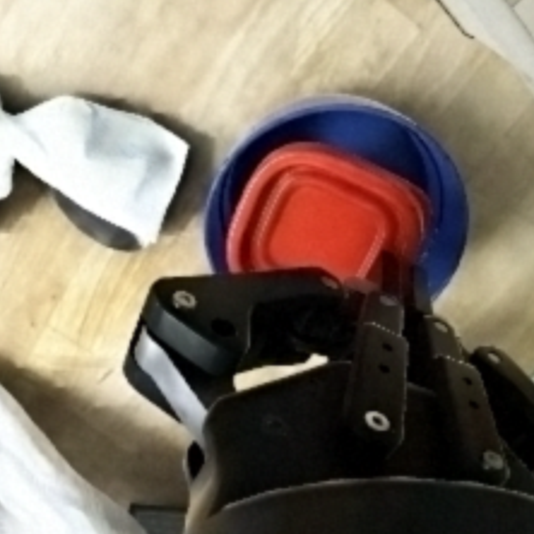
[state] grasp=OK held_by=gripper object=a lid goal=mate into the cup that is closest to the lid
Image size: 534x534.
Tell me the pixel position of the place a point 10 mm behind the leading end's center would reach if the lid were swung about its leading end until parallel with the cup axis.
[331, 247]
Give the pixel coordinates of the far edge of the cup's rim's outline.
[360, 338]
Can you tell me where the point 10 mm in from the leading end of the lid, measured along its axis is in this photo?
[325, 245]
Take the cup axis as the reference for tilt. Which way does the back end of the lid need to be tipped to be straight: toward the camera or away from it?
The back end needs to be tipped away from the camera.
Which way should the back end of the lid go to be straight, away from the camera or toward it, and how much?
Away from the camera, 6 degrees.
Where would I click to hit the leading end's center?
[328, 235]
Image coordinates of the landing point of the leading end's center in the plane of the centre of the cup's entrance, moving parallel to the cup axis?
[327, 226]
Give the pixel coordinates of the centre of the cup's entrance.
[339, 237]
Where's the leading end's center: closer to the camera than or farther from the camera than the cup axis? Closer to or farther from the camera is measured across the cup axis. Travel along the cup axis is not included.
Closer
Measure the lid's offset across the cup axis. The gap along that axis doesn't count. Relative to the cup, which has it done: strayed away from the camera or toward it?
toward
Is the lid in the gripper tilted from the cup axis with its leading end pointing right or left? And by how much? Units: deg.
10 degrees right
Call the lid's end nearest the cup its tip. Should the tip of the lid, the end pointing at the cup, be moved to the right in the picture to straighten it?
No
